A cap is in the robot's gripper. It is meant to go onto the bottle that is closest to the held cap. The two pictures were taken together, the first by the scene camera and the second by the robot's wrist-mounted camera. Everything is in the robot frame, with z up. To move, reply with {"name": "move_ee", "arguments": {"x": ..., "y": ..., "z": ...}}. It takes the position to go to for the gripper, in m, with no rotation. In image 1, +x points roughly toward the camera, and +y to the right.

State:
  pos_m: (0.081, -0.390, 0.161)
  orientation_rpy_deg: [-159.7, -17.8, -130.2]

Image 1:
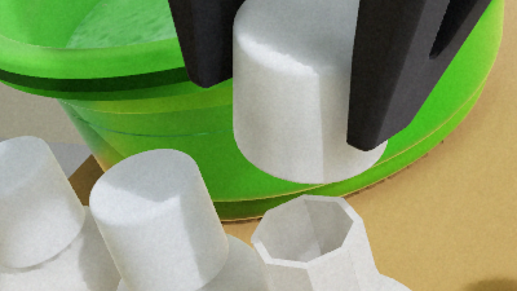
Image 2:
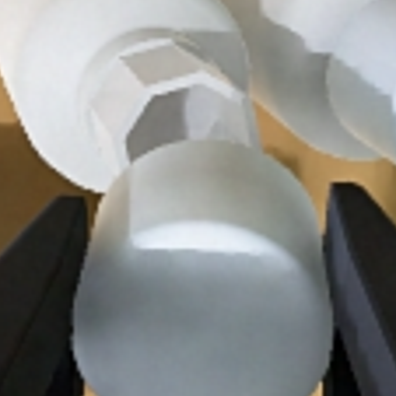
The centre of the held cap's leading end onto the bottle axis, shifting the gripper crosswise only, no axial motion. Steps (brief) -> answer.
Now at (0.081, -0.390, 0.161)
Move by (0.001, -0.006, 0.000)
x: 0.081 + 0.001 = 0.082
y: -0.390 - 0.006 = -0.396
z: 0.161 + 0.000 = 0.161
Answer: {"name": "move_ee", "arguments": {"x": 0.082, "y": -0.396, "z": 0.161}}
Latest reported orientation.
[-159.7, -17.8, -130.2]
